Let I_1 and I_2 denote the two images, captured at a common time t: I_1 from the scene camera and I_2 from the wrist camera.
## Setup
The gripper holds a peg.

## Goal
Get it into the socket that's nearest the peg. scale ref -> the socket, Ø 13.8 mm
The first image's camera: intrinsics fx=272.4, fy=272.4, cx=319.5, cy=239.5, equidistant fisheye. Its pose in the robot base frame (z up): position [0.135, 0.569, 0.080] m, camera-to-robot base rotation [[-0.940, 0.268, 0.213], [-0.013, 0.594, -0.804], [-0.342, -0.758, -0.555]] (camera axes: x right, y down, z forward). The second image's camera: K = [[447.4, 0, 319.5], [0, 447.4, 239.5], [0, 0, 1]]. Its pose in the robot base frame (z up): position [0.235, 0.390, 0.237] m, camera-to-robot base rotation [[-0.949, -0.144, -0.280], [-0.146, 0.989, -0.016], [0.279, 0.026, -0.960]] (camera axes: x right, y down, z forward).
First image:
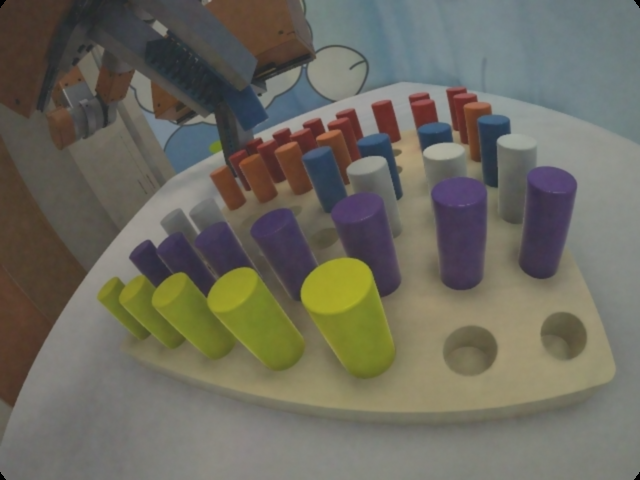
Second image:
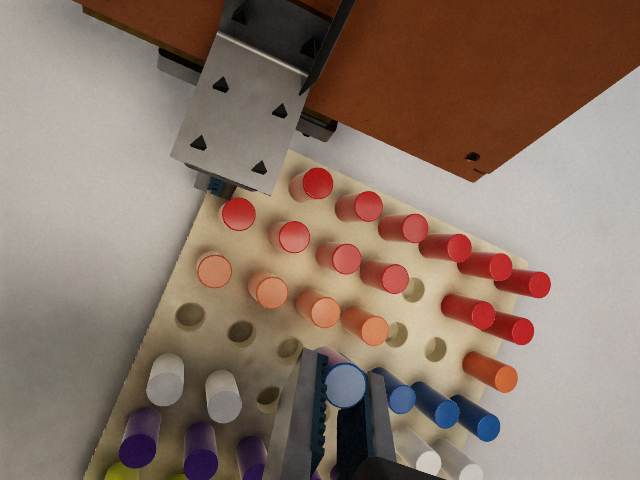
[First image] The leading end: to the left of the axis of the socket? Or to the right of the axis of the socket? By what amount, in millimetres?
right, 4.3 mm
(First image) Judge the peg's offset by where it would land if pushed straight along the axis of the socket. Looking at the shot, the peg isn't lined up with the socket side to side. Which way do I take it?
Left
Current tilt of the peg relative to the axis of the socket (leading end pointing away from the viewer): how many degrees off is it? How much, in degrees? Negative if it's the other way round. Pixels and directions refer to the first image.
-8
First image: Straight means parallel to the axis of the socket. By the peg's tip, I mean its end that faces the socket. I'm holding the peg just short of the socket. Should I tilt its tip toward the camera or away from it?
Away from the camera.
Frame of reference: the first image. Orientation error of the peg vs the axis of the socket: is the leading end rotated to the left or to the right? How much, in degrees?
right, 6 degrees
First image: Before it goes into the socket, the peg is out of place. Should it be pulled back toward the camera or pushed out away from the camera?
Pulled back
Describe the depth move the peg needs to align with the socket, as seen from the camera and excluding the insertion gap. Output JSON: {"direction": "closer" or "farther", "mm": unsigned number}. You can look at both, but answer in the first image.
{"direction": "closer", "mm": 6.6}
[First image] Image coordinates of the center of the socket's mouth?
(289, 213)
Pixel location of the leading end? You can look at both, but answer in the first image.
(257, 125)
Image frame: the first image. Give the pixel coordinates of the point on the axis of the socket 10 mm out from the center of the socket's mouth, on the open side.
(282, 197)
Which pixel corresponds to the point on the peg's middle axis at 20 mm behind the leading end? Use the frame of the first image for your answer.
(237, 92)
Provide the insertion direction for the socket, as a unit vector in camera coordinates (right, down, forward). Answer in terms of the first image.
[0.34, 0.76, 0.55]
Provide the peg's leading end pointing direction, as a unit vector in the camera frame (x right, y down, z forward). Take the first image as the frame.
[0.46, 0.77, 0.43]
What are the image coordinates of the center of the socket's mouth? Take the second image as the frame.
(290, 350)
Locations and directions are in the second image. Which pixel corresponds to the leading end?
(323, 364)
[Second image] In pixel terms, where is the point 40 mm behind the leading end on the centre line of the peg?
(344, 385)
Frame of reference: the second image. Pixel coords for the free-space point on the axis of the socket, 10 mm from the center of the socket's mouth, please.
(294, 356)
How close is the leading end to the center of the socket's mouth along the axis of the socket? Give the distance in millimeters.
48.5 mm
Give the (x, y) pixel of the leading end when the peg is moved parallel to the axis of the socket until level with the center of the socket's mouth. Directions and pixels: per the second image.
(296, 336)
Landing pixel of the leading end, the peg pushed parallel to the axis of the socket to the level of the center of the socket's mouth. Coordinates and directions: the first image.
(294, 205)
